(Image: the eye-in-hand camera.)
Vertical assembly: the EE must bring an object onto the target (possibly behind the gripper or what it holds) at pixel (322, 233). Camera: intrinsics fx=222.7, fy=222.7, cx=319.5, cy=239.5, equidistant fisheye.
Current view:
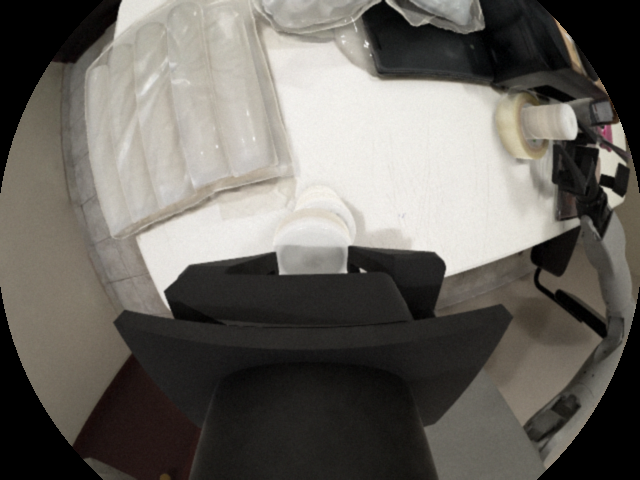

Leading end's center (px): (312, 241)
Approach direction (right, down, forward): [-0.04, -0.32, 0.95]
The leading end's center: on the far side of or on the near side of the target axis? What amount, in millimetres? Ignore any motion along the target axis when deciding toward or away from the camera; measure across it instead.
Far side, 1.5 mm
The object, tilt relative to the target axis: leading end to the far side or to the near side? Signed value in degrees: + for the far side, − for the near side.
-14.9
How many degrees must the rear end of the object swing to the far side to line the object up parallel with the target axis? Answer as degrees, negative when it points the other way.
-14.9
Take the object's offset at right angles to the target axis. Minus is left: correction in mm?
8.3 mm
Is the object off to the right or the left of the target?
It's off to the left.
